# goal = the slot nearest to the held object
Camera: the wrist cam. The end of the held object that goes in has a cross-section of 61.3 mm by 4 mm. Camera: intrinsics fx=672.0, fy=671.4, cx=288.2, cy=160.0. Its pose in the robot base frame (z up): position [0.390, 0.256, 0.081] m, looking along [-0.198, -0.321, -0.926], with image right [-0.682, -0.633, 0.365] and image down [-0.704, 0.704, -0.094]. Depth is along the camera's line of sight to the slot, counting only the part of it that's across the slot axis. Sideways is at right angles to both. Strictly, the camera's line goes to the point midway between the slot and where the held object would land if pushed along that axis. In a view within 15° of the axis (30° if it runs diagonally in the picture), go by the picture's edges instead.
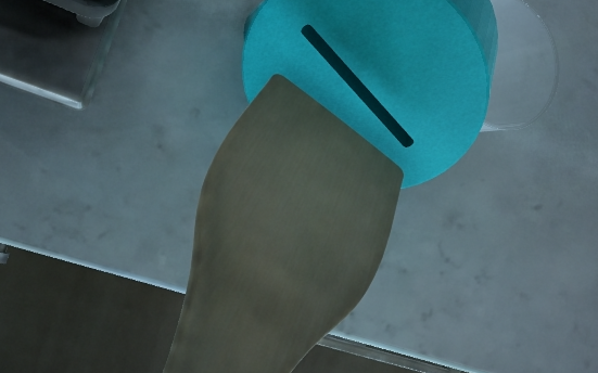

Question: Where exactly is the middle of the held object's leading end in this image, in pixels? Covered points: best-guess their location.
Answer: (341, 122)
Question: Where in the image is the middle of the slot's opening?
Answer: (358, 87)
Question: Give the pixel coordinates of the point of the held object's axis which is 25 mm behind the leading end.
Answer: (323, 159)
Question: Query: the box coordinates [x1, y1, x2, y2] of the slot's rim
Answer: [299, 22, 415, 148]
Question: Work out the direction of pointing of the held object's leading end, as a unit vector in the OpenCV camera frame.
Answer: [0.30, -0.54, 0.79]
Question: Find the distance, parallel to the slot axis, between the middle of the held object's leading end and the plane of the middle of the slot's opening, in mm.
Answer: 19.8 mm
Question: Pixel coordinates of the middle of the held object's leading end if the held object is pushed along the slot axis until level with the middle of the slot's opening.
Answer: (353, 97)
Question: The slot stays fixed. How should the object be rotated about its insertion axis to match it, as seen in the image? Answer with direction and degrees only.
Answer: clockwise 10 degrees
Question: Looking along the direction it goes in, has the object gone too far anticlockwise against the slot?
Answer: Yes
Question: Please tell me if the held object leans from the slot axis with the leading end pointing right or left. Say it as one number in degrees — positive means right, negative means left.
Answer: -1
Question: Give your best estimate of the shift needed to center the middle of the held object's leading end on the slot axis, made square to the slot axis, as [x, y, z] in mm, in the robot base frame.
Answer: [2.1, -2.5, 3.6]
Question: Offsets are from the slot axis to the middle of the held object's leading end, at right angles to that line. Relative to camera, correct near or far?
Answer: Near
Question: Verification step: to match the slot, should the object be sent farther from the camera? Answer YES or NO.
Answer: NO
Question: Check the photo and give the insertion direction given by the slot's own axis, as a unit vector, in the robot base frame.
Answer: [0.00, -0.82, -0.57]
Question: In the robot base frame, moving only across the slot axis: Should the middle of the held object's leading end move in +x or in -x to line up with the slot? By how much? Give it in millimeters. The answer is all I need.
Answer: 2.1 mm +x
